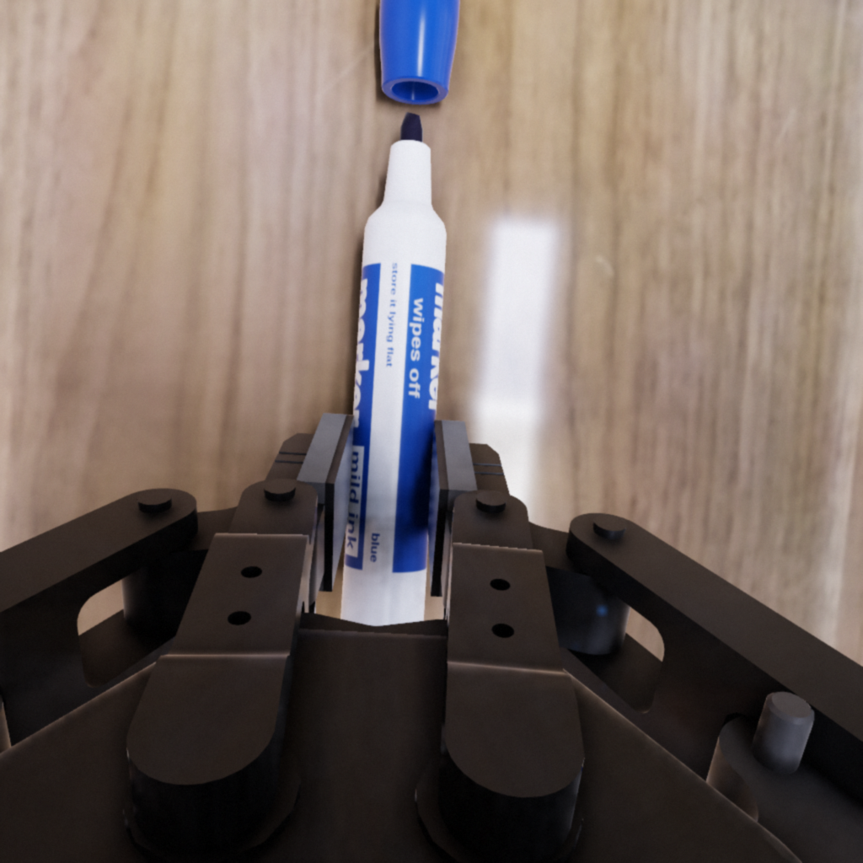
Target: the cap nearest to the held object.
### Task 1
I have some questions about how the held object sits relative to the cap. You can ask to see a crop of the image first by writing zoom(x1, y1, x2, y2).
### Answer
zoom(300, 60, 580, 340)
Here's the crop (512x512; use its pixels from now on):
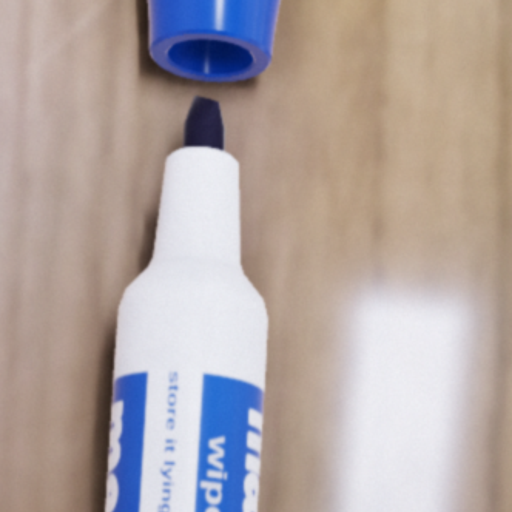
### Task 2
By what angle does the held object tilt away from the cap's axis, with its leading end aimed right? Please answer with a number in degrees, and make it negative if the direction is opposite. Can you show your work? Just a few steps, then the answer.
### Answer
Leading end at (202, 91)
30 mm back along its center line: (187, 338)
If it were straight, that would be at (188, 342)
The difference has a component of 1.0 px left
At about 8.25 px/mm, that's 1.0 / 8.25 = 0.1 mm
Its rear end leans asin(0.1 / 30) = 0° that way
Final answer: 0
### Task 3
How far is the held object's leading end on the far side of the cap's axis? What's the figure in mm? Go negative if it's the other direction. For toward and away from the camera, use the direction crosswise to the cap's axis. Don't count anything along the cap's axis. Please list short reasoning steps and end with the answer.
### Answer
Leading end at (202, 91), cap at (210, 58)
Gap along the axis ≈ 6.2 mm
Pushed straight in, it lands at (205, 38)
Its miss has a component of 19.5 px towards the camera
Scale that way ≈ 3.39 px/mm
Offset = 19.5 / 3.39 = 5.8 mm
Final answer: -5.8
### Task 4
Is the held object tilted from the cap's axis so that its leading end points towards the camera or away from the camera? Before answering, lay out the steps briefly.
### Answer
If it were straight, the held object would be seen about 69° from end-on
It's seen about 66° from end-on
Its rear end leans 69 - 66 = 3° towards the camera, so its leading end points away from the camera
Final answer: Away
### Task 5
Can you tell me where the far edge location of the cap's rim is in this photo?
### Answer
(209, 75)
